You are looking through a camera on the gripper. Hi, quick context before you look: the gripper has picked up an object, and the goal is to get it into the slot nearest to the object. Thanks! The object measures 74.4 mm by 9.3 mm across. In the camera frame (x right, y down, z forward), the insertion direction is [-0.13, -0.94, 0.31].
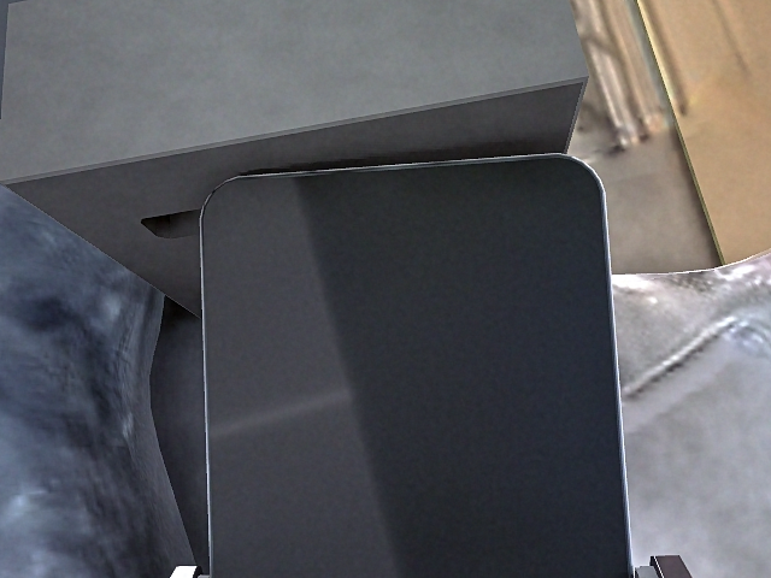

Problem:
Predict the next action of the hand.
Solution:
Swing the object's rear end 4 degrees to the right and 14 degrees toward the viewer, pivoting on its leading end. Shift the object 0.0157 m to the left and 0.0176 m away from the viewer. Then slide it straight in.
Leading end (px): (396, 169)
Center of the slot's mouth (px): (321, 201)
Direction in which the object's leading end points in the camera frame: [-0.05, -1.00, 0.07]
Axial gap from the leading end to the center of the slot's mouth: 0.0040 m
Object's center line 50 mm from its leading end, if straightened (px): (435, 437)
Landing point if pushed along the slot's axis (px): (393, 150)
